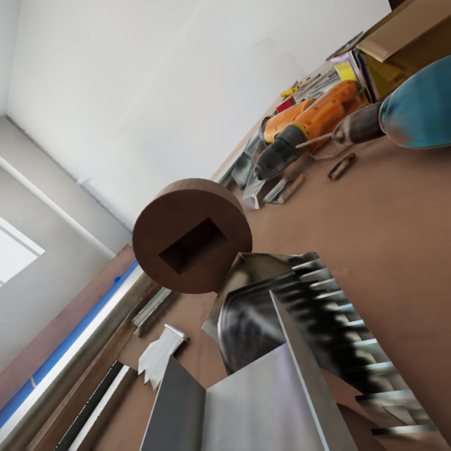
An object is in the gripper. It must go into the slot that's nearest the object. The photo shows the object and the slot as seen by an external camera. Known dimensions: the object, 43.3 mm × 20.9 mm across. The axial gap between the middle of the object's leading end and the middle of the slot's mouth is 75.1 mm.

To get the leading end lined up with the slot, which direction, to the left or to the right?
left
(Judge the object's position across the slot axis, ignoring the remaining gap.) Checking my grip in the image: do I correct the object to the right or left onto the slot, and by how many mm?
Left, 21.1 mm
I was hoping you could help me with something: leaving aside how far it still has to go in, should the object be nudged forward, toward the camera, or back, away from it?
back
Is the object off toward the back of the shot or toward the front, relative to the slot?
Toward the front
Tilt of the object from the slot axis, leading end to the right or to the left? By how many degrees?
right, 4°
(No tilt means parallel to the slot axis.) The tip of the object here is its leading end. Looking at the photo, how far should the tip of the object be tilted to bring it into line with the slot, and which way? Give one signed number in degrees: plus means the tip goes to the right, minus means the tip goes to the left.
-4°
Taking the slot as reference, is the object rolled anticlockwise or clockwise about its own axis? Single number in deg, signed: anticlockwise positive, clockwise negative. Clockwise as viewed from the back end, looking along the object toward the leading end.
-1
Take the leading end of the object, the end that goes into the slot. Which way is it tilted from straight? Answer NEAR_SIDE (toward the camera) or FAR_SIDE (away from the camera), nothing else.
FAR_SIDE
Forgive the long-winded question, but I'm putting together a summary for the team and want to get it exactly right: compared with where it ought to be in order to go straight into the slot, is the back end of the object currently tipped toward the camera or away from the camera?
Toward
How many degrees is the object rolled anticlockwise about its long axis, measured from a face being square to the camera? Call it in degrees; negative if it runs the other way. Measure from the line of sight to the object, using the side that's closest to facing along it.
33
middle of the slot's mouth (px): [193, 247]
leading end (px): [235, 344]
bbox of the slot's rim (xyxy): [157, 216, 229, 275]
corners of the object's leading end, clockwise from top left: [169, 354], [270, 289], [304, 333], [205, 391]
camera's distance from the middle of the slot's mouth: 14.8 cm
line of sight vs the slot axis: 30°
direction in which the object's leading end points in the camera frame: [0.01, -0.24, 0.97]
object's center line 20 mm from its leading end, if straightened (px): [242, 411]
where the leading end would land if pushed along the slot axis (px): [225, 242]
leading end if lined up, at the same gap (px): [175, 354]
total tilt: 10°
